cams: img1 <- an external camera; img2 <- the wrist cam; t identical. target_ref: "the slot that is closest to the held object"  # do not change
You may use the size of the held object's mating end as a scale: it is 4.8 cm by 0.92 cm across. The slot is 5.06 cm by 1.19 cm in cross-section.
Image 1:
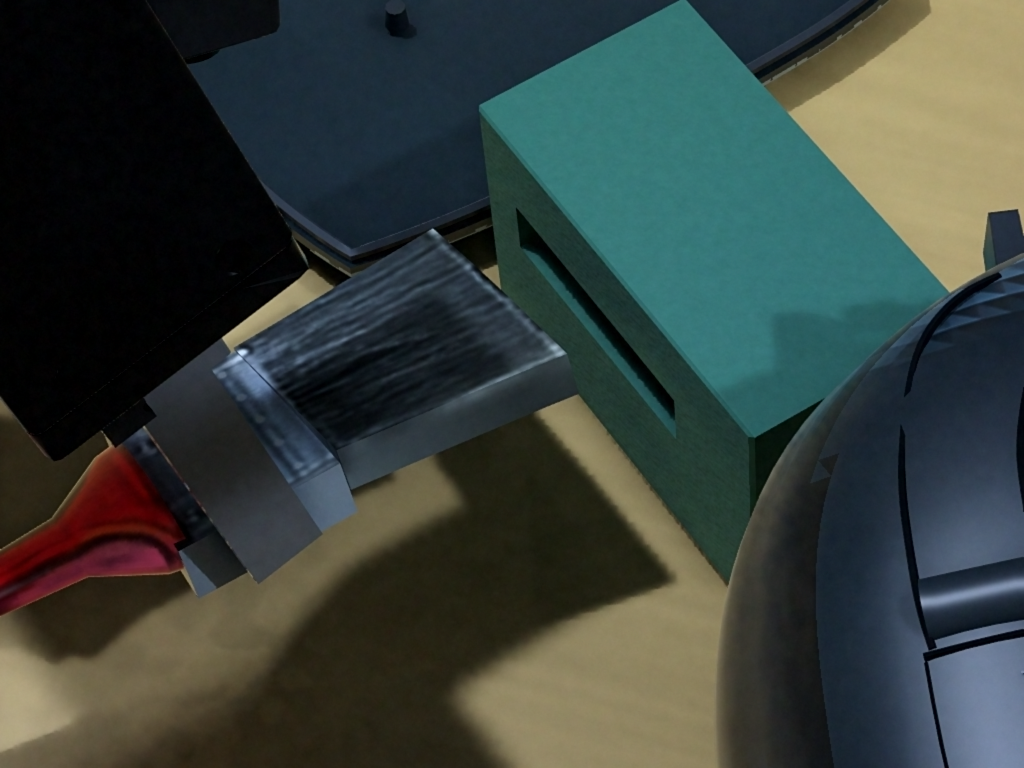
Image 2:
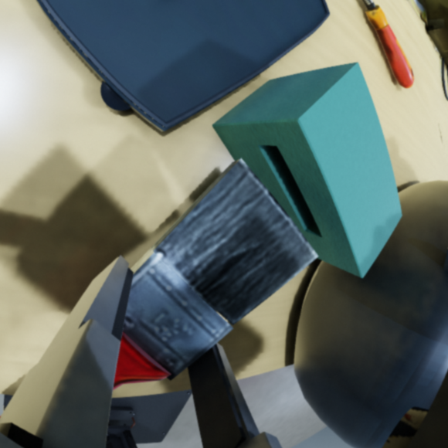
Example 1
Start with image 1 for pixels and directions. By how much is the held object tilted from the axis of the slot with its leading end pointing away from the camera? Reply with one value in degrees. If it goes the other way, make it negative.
-1
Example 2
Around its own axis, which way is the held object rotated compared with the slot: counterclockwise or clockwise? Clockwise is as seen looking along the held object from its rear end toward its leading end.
Counterclockwise
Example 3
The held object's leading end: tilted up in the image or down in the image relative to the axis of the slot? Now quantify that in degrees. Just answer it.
Up, 1°
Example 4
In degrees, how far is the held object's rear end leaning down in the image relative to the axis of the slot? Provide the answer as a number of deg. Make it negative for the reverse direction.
1
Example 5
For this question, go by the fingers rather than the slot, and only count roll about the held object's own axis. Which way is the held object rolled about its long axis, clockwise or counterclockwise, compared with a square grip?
Counterclockwise
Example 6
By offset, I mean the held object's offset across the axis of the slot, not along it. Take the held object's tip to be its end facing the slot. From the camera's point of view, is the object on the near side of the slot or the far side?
The near side.
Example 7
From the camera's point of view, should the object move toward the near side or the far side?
Toward the far side.
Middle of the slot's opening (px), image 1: (594,320)
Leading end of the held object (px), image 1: (505,307)
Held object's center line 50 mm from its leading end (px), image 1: (253,447)
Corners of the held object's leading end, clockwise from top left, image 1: (435,226), (567,352), (580,393), (448,266)
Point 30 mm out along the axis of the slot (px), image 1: (447,401)
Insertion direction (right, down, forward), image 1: [0.85, -0.47, 0.25]
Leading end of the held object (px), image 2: (278,209)
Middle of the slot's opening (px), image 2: (293,194)
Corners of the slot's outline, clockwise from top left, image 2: (257,144), (277,145), (322,237), (304,231)
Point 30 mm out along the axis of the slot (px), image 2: (245,246)
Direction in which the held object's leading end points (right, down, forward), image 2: [0.72, -0.66, 0.23]
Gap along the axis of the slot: 13.7 mm
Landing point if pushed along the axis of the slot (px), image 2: (300,185)
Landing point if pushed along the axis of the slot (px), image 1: (572,271)
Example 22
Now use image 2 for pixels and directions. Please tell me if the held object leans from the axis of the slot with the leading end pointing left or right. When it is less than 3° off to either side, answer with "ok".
ok
